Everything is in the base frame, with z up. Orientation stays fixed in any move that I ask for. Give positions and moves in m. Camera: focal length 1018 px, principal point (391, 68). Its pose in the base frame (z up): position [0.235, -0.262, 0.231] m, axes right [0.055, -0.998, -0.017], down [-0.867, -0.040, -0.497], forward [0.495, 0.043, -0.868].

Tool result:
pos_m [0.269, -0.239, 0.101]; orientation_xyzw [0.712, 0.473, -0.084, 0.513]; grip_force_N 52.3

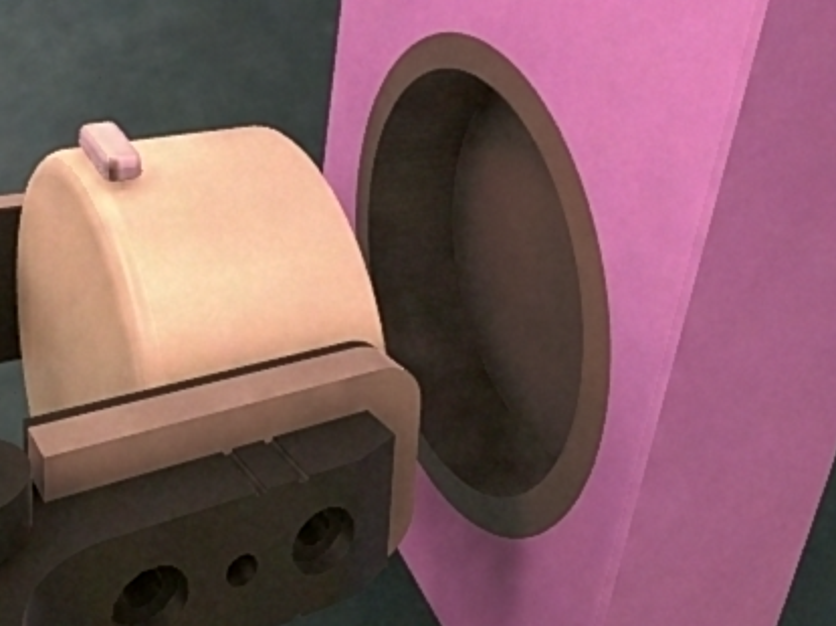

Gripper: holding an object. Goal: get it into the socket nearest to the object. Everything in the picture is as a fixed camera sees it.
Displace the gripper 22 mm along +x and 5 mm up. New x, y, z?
[0.291, -0.239, 0.106]

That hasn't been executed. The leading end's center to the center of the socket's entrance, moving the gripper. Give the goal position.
[0.280, -0.262, 0.094]
